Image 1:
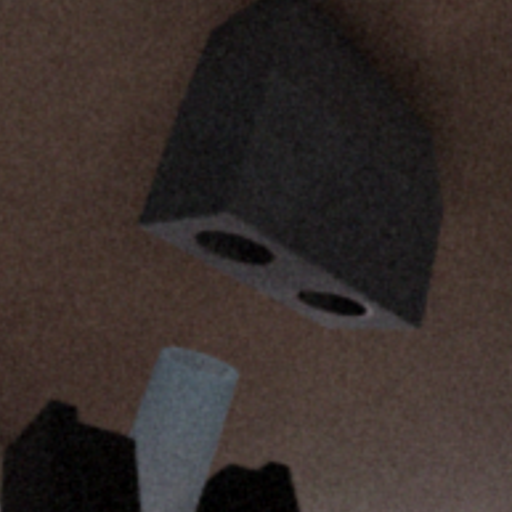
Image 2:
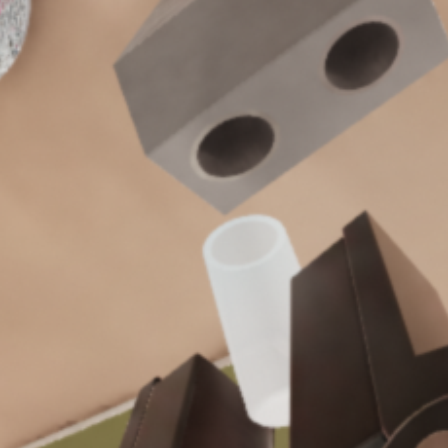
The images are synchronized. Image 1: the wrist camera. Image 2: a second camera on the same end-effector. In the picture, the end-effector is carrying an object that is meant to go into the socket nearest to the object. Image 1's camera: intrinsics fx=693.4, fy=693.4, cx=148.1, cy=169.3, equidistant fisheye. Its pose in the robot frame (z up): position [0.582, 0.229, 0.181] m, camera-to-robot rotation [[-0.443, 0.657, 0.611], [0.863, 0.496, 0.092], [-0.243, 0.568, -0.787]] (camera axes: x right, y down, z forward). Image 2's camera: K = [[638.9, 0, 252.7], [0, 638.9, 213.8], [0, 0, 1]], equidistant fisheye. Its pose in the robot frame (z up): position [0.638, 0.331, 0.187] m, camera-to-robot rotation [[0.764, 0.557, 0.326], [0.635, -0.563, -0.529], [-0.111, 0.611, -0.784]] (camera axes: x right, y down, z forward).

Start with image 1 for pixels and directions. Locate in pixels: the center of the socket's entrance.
[234, 248]

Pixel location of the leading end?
[199, 363]

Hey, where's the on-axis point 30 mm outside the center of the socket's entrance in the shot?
[190, 386]

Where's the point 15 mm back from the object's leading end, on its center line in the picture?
[173, 438]

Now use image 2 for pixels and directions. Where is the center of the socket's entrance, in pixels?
[236, 147]

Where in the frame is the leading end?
[244, 244]

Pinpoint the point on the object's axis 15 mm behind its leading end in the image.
[267, 312]

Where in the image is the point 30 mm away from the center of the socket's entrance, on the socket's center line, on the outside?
[292, 257]

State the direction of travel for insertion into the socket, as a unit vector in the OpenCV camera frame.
[-0.36, -0.73, 0.58]

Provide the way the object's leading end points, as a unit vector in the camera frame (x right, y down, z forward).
[-0.26, -0.73, 0.63]

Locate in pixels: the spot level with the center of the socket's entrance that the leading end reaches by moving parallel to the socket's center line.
[199, 146]

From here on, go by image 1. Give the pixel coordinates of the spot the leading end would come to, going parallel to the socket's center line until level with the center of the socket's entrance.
[239, 235]

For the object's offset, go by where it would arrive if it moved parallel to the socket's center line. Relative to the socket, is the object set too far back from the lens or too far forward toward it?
Too far forward toward the lens, 8.5 mm.

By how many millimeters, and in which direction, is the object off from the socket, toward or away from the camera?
8.5 mm toward the camera

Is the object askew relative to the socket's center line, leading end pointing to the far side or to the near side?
Far side

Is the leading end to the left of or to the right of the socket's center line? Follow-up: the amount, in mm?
Right, 0.2 mm
